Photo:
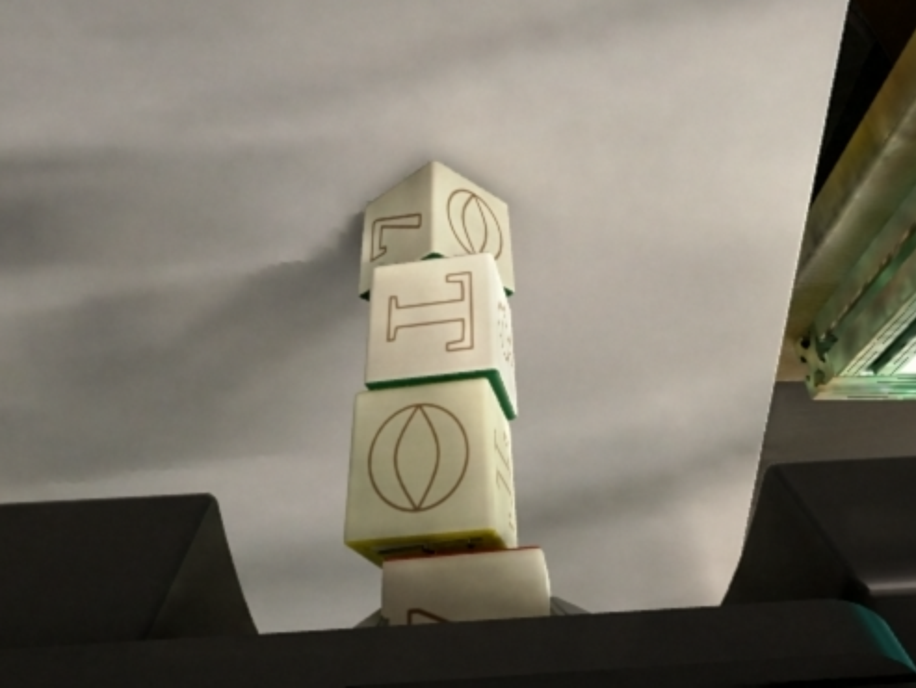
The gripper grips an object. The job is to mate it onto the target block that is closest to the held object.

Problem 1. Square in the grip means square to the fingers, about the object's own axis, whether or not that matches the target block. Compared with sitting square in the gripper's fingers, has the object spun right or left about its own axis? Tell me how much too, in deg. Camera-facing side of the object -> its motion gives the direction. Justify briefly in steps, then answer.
Across its leading end, its midline runs from (397, 573) to (545, 560)
Square in the fingers, that would run from (395, 571) to (545, 562)
So it's rolled about 8° left
Final answer: Left, 8°

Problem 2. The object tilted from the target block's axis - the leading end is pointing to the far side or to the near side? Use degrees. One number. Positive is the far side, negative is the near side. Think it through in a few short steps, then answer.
If it were straight, the object would be seen about 79° from end-on
It's seen about 80° from end-on
Its back end leans 80 - 79 = 1° to the far side, so its leading end points to the near side
Final answer: -1

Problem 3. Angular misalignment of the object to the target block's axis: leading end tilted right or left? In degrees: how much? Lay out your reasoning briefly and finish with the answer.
Leading end at (470, 566)
10 mm back along its center line: (473, 626)
If it were straight, that would be at (472, 626)
The difference has a component of 1.1 px right
At about 5.21 px/mm, that's 1.1 / 5.21 = 0.2 mm
Its back end leans asin(0.2 / 10) = 1° that way, so its leading end points left
Final answer: Left, 1°

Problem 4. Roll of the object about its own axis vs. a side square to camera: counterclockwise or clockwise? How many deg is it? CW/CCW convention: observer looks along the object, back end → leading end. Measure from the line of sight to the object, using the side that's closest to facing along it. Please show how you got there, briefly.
Across its leading end, its midline runs from (397, 573) to (545, 560)
Square to the camera, that would run from (395, 571) to (545, 562)
So it's rolled about 6° counterclockwise
Final answer: Counterclockwise, 6°

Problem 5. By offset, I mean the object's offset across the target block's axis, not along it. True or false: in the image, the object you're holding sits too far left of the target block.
False
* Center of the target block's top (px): (435, 555)
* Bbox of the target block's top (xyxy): [340, 531, 519, 575]
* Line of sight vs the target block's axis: 79°
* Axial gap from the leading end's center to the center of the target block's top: 2.2 mm
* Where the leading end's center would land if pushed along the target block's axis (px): (470, 554)
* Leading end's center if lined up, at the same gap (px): (435, 568)
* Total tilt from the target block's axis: 1°
